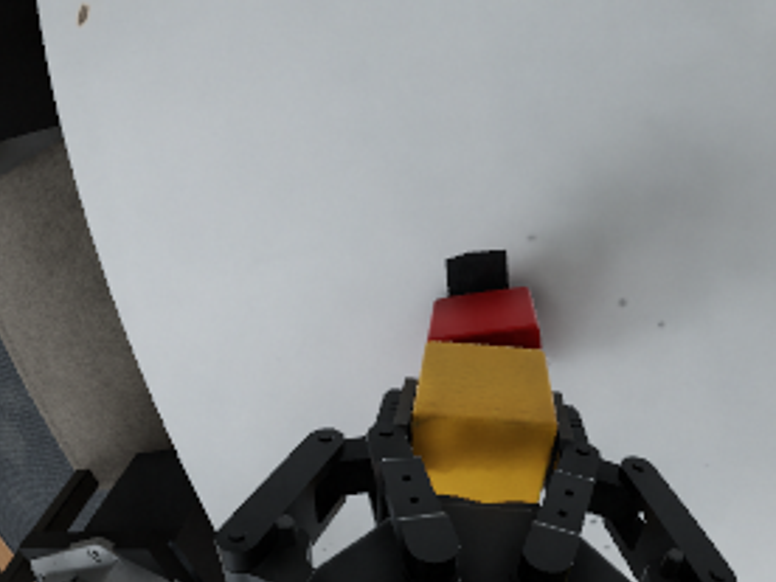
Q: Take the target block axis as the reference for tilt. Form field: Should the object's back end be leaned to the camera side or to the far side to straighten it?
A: The back end should be leaned 4° to the camera side.

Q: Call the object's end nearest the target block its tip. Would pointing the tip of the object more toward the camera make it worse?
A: Yes

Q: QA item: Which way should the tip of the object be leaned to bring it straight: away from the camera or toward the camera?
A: The tip should be leaned 4° away from the camera.

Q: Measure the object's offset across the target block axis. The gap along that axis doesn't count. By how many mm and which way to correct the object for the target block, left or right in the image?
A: 4 mm right

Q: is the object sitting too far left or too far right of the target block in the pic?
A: too far left

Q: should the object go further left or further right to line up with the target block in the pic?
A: further right

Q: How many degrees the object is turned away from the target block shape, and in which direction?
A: 13° clockwise

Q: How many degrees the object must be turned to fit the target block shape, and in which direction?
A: 13° counterclockwise

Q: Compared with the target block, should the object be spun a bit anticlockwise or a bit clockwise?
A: anticlockwise
